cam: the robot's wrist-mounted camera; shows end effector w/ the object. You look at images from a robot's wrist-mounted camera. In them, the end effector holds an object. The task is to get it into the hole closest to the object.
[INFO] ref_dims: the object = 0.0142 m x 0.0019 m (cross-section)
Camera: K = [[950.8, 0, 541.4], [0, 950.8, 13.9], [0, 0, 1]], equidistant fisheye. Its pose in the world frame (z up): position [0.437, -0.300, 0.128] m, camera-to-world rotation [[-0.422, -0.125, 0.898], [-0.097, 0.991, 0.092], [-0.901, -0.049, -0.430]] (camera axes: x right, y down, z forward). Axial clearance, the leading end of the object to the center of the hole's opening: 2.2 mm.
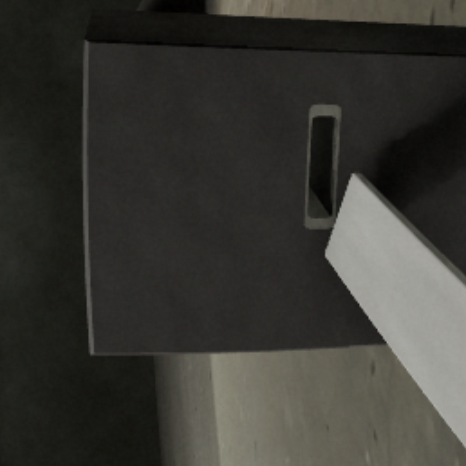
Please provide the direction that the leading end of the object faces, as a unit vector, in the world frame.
[1.00, 0.00, 0.03]
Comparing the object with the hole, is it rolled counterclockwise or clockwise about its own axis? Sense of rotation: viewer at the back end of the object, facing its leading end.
clockwise
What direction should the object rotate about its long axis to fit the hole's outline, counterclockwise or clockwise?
counterclockwise
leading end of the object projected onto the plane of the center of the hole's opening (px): (340, 211)
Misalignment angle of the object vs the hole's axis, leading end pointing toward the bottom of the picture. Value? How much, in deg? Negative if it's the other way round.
0
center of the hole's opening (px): (322, 167)
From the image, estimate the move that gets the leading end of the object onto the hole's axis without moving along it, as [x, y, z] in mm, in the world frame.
[0.0, -7.0, 3.3]
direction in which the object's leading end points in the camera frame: [-0.45, -0.13, 0.88]
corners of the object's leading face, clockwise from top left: (352, 171), (364, 174), (335, 258), (324, 256)
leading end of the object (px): (343, 215)
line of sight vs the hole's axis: 20 degrees
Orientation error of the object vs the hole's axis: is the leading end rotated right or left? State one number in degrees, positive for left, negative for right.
2
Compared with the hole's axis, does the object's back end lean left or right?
right
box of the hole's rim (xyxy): [307, 115, 337, 218]
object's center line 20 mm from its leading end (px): (383, 262)
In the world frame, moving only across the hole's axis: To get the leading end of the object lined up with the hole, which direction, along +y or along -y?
-y
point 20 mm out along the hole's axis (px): (353, 208)
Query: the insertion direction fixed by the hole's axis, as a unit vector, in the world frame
[1.00, 0.00, 0.00]
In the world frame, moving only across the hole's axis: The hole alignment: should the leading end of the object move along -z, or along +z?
+z
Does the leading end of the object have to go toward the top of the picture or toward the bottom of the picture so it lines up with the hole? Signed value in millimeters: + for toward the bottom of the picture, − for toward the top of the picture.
-7
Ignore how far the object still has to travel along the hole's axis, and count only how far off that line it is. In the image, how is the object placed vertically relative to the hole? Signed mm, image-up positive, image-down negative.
-7 mm
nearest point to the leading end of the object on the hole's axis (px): (325, 171)
